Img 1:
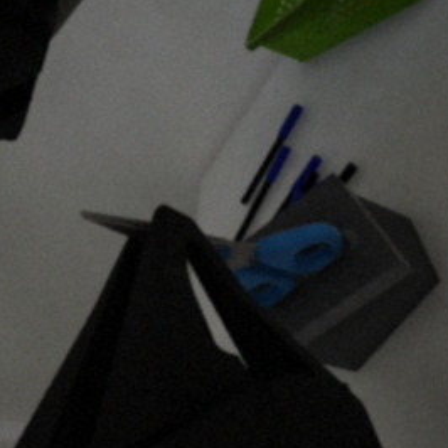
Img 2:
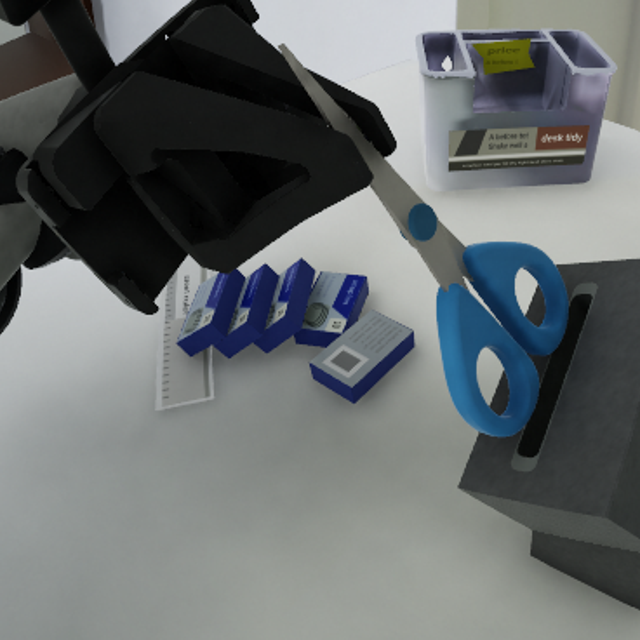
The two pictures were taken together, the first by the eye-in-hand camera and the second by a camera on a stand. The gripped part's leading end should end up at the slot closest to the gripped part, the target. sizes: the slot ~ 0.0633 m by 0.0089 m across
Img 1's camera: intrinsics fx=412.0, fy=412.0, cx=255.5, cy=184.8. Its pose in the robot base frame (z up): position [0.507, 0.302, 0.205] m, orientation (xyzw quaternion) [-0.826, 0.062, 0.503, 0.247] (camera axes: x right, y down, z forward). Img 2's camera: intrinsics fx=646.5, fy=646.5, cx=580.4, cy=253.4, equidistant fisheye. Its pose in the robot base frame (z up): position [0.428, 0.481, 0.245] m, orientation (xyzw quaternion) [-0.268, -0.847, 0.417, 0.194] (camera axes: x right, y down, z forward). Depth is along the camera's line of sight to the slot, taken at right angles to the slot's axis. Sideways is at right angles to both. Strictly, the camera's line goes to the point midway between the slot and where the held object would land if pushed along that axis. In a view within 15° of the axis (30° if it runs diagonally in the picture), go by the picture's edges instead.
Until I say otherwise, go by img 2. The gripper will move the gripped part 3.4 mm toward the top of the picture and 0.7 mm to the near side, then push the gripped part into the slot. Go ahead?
No. Swing the gripped part's rear end 4 degrees toward the bottom of the picture, pivoting on its leading end. Then make that move, and guide it straight in.

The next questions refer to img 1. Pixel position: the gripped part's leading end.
[302, 274]

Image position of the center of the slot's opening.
[299, 274]

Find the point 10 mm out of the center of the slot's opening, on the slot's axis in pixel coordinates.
[291, 272]

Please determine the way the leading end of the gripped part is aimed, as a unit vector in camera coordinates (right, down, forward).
[0.53, 0.29, 0.80]

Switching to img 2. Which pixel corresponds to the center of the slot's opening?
[556, 371]

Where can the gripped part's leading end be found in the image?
[542, 372]

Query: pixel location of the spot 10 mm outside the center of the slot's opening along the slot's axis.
[540, 356]

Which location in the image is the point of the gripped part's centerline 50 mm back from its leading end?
[462, 278]

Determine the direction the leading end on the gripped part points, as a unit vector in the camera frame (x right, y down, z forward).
[0.41, 0.65, 0.64]

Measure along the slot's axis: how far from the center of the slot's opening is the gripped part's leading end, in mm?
3.9 mm

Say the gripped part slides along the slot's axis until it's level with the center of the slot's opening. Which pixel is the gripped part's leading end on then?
[548, 377]

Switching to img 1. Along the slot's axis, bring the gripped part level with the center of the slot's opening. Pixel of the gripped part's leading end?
[305, 275]

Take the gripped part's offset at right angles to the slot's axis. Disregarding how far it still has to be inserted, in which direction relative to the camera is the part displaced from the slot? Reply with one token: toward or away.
toward

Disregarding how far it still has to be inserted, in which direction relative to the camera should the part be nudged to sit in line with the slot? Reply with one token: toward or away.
away
